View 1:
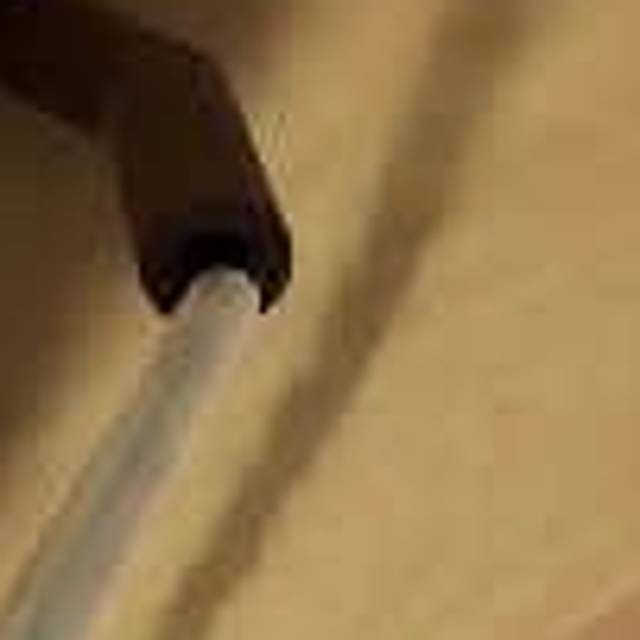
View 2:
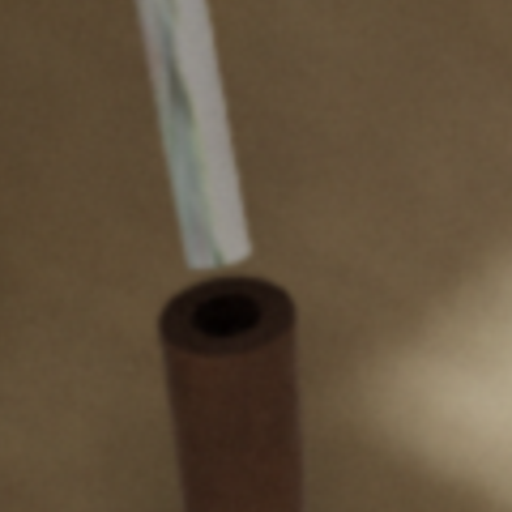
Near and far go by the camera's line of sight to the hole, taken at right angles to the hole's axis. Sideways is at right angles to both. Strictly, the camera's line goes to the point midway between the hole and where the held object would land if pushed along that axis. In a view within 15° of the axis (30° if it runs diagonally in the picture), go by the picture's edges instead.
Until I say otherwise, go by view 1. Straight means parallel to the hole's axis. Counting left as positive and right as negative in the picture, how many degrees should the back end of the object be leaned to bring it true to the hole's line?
-16°

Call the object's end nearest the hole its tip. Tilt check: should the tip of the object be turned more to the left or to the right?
left

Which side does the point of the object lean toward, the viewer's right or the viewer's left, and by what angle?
The viewer's right, 16°

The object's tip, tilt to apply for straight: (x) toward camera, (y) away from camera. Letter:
x
